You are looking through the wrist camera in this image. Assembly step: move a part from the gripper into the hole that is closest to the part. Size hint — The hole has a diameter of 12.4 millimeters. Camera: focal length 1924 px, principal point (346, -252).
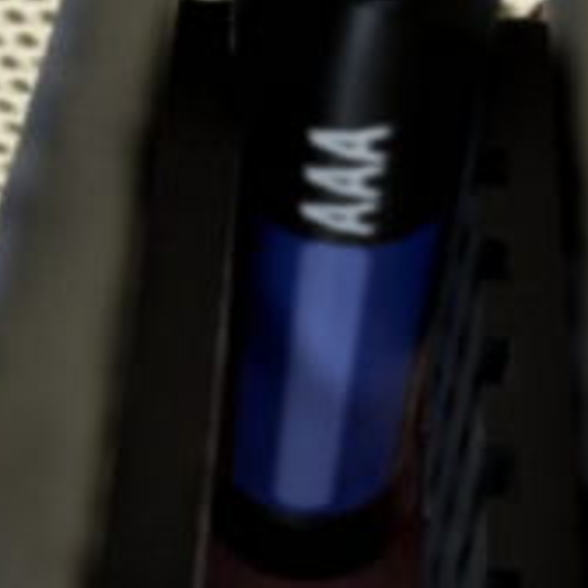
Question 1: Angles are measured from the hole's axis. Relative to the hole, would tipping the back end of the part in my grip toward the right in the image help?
Yes
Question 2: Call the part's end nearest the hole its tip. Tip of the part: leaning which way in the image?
Right
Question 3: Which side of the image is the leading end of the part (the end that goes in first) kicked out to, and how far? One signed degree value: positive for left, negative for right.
-4.1°
